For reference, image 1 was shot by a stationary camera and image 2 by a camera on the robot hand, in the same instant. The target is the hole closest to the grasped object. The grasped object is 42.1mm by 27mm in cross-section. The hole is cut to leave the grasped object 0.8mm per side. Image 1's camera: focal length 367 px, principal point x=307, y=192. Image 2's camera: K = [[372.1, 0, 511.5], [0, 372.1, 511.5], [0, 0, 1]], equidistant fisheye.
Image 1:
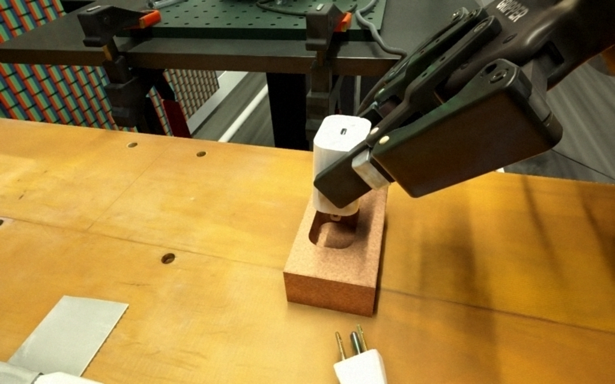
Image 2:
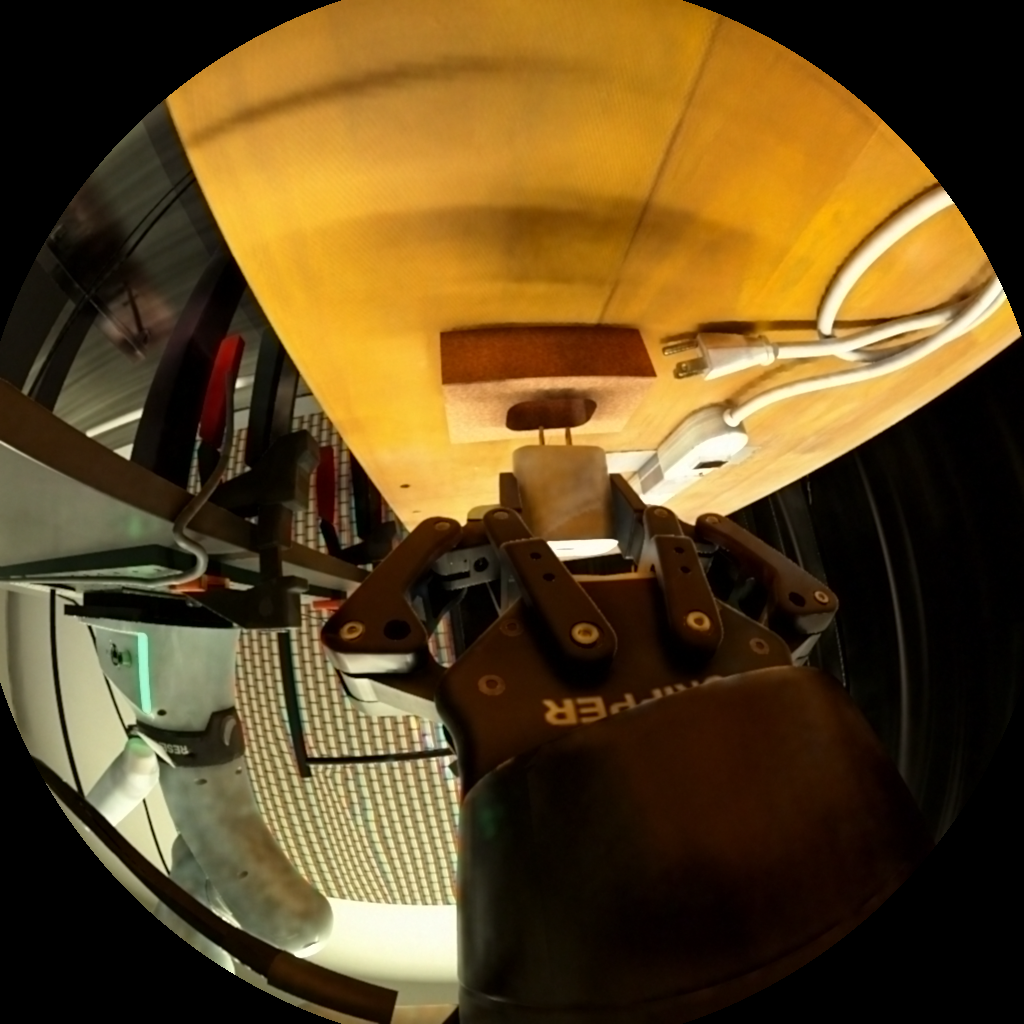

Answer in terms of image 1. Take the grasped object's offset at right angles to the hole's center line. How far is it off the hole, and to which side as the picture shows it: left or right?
2 mm to the right
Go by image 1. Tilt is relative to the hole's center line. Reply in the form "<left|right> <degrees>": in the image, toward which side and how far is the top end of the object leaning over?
right 3.2
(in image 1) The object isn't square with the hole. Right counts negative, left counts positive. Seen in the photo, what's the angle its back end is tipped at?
-3.2°
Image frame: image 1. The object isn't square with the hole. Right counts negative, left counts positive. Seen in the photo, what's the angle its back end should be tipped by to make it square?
3.2°
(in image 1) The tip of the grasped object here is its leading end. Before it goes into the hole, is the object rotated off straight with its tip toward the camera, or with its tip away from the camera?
It's rotated with its tip toward the camera.
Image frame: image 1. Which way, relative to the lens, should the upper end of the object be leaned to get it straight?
Toward the lens
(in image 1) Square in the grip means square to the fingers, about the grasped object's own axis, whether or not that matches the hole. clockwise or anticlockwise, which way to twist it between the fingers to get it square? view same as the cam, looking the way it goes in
anticlockwise
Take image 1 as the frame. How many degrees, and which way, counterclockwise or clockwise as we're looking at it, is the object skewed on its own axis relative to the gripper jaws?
1.6 degrees clockwise
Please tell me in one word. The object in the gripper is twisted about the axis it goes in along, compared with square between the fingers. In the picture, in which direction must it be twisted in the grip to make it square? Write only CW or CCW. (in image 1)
CCW
